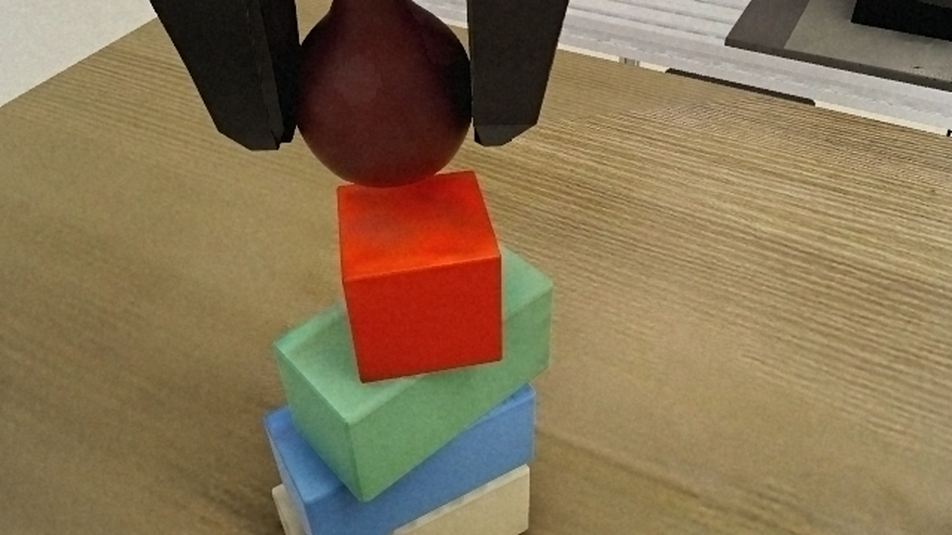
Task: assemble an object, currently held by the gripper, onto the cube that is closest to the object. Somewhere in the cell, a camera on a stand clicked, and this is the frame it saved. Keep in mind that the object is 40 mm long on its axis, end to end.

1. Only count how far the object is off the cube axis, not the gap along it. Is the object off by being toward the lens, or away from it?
Away from the lens, 7.0 mm.

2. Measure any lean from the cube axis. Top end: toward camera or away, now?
toward

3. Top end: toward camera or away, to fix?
away

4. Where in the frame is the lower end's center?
(388, 131)

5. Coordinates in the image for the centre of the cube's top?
(412, 218)

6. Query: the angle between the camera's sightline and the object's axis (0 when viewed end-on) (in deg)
46 degrees

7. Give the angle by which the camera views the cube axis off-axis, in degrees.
52 degrees

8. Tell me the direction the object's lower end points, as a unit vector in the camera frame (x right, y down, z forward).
[0.02, 0.59, 0.81]

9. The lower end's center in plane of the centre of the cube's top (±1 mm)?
no

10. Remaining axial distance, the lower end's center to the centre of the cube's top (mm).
15.4 mm

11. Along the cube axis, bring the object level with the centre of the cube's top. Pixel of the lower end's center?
(396, 198)
